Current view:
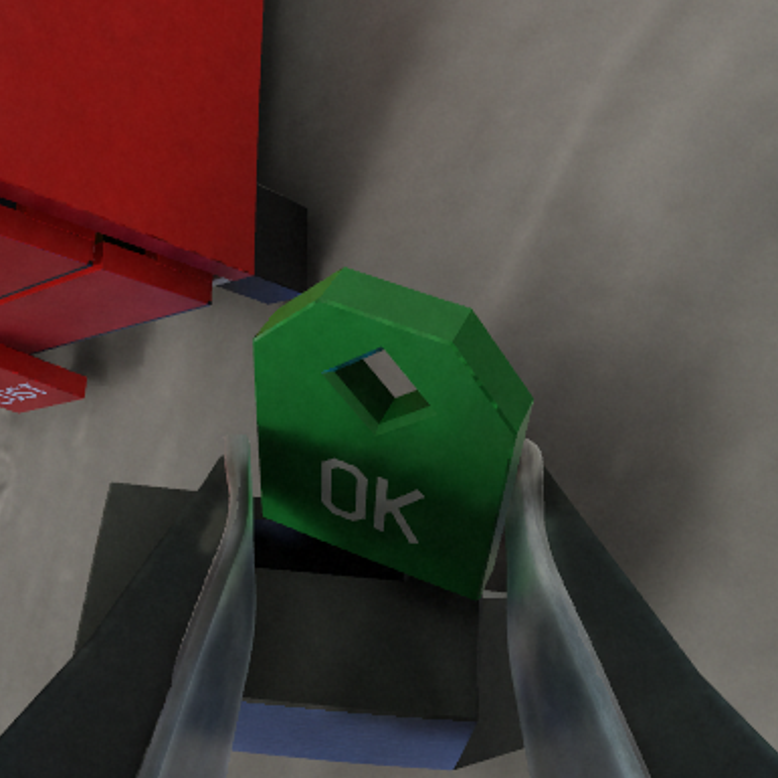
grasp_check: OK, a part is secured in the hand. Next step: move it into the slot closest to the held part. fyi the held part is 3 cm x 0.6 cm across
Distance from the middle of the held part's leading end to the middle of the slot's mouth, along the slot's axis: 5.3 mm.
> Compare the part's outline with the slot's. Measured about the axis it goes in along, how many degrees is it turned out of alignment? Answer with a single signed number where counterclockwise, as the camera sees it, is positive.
-20 degrees

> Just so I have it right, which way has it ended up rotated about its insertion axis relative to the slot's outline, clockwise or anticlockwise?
Clockwise

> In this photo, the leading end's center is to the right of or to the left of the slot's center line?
right

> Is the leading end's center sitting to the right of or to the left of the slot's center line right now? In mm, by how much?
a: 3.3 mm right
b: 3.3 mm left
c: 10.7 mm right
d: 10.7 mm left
c

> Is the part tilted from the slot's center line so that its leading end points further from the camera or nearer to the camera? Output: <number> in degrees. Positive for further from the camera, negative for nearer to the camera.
-11

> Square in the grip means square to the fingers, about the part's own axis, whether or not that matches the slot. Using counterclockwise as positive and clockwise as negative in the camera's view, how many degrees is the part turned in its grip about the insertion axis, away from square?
-24°

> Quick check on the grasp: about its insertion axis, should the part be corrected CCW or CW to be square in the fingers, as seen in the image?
CCW

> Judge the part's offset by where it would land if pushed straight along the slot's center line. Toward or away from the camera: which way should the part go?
Away from the camera

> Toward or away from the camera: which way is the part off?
Toward the camera

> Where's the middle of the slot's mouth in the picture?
(294, 546)

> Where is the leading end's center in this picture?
(376, 542)

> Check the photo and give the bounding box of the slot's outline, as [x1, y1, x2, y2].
[175, 511, 412, 581]

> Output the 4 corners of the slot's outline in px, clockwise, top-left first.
(184, 511), (412, 533), (409, 581), (175, 558)

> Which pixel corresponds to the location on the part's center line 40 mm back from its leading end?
(396, 302)

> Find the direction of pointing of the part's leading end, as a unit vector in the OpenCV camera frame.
[-0.08, 0.70, 0.71]

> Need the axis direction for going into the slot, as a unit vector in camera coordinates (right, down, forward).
[-0.08, 0.55, 0.83]

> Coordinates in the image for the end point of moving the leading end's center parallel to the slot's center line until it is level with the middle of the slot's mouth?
(375, 559)
